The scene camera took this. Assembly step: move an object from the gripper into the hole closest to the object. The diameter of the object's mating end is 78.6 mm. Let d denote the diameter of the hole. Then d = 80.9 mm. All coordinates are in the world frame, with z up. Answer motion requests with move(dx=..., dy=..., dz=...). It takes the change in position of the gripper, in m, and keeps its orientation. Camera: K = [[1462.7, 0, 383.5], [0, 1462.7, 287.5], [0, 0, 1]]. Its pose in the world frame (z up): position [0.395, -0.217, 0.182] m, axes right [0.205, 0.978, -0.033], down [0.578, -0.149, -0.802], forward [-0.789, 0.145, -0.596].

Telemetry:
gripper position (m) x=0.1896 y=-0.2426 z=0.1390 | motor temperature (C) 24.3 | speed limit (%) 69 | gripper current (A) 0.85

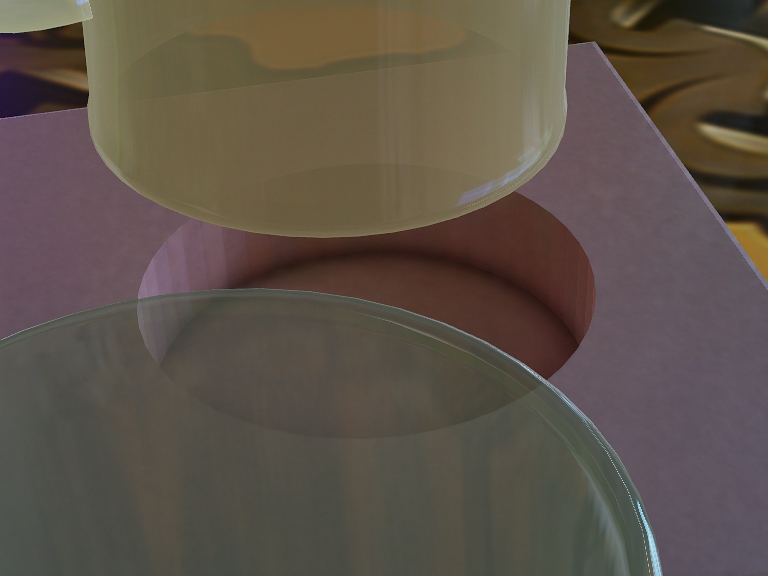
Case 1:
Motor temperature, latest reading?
24.3 C

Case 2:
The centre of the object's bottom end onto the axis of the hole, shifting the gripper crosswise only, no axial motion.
move(dx=0.0056, dy=0.0039, dz=0.0000)
